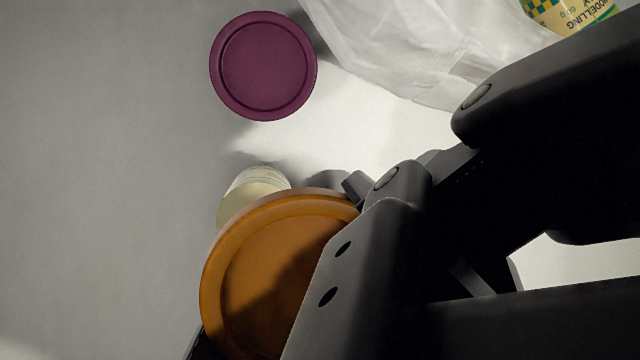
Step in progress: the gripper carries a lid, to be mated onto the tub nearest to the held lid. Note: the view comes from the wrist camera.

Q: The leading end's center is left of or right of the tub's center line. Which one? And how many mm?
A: 16.7 mm right

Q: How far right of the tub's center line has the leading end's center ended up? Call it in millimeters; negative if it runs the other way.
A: 16.7

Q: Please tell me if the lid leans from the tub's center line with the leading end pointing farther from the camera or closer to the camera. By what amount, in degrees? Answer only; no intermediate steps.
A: 2 degrees farther

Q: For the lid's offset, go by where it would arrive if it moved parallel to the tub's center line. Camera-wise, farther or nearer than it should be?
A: Nearer

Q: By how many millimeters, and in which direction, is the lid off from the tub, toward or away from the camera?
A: 29.2 mm toward the camera

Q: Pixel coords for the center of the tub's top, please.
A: [257, 222]

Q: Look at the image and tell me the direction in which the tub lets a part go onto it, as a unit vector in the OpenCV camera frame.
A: [-0.08, -0.26, 0.96]

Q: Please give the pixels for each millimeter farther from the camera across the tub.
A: 1.8

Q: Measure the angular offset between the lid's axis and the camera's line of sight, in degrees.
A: 27

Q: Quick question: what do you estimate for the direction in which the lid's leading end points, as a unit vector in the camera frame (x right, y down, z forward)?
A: [-0.15, -0.23, 0.96]

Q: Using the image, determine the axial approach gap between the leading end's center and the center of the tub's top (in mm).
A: 124.2

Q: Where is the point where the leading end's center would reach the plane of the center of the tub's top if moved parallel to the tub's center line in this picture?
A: [292, 168]

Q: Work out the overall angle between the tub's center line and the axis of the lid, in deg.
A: 4
